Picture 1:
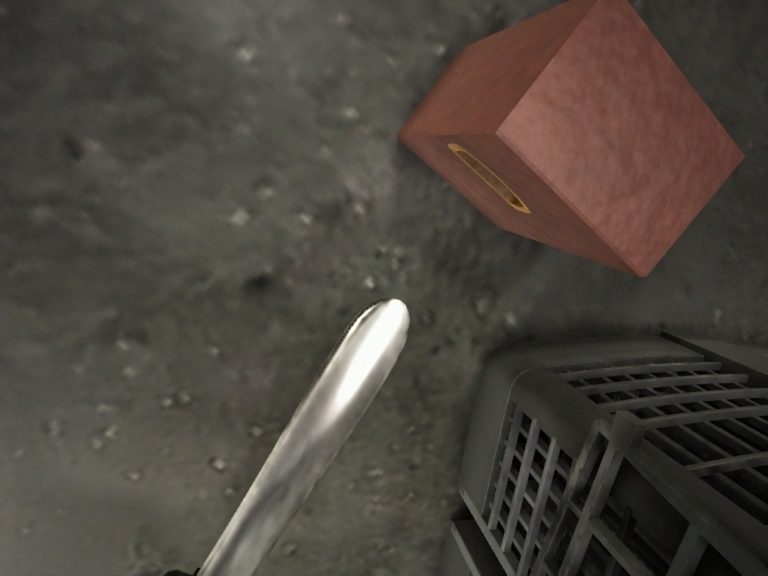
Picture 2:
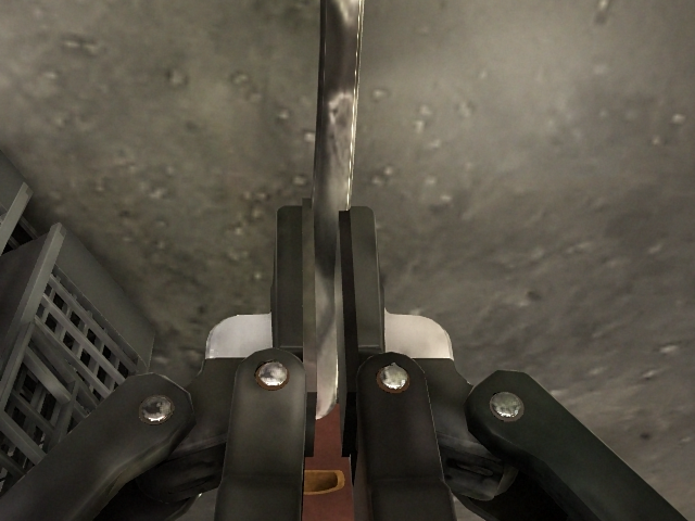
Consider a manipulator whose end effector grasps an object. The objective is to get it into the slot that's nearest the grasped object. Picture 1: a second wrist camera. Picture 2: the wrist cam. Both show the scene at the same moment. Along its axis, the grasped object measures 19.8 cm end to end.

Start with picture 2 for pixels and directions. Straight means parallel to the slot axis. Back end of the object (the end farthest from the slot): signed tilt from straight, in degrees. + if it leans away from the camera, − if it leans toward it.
-12°
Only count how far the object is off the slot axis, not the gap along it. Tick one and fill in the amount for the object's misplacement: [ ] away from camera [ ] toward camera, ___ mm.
Toward camera, 1.6 mm
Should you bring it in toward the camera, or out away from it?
Out away from it
